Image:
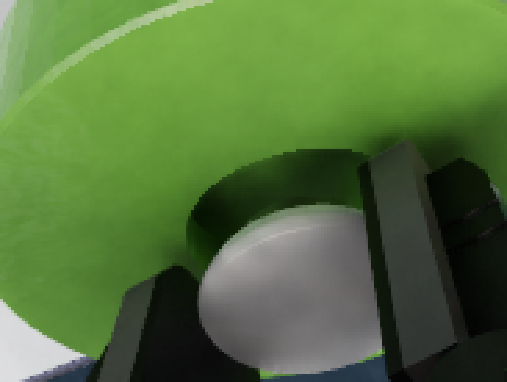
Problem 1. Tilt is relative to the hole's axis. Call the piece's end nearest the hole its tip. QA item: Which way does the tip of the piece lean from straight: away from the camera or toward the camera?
The tip leans 9.1° away from the camera.

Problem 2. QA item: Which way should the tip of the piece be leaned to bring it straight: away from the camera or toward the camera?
The tip should be leaned 9.1° toward the camera.
